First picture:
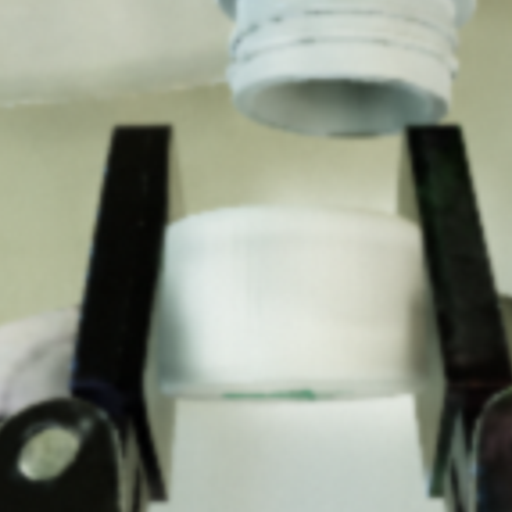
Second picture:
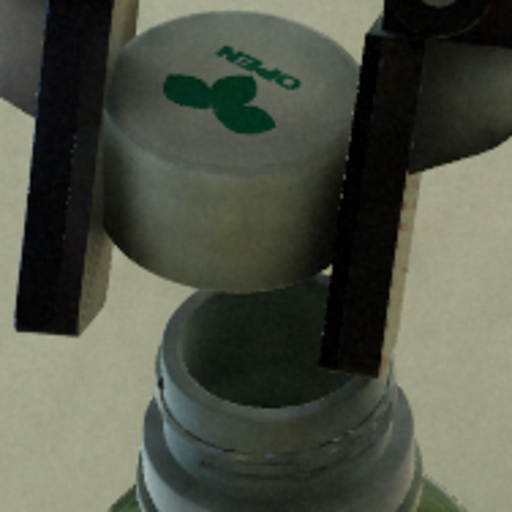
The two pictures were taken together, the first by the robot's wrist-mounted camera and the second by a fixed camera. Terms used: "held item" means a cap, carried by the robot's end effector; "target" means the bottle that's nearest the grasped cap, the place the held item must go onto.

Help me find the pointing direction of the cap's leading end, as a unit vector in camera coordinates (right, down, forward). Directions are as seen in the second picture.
[-0.02, 0.78, 0.63]

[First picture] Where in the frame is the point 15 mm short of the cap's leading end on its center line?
(294, 372)

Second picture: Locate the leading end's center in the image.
(231, 209)

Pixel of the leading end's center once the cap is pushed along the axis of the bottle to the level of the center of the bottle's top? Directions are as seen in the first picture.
(299, 97)

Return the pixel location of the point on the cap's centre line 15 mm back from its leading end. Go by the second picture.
(235, 104)

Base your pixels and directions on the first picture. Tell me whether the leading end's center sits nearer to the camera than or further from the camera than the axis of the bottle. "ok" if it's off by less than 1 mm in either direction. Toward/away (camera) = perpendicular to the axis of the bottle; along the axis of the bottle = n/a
nearer

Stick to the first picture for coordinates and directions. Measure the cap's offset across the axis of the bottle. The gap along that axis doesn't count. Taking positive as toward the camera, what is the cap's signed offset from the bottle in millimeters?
+4 mm

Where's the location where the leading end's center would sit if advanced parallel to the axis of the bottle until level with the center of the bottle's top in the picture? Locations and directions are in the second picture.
(237, 315)

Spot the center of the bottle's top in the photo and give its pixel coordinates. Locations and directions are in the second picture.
(274, 342)

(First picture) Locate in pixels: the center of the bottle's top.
(340, 109)

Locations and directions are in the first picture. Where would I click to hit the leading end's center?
(292, 236)

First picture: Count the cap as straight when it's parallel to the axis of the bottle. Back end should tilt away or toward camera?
away

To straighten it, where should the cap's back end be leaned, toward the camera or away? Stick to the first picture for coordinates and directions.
It should be leaned away from the camera.

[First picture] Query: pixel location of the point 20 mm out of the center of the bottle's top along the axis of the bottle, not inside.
(333, 279)

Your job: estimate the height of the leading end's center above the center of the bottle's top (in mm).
16 mm
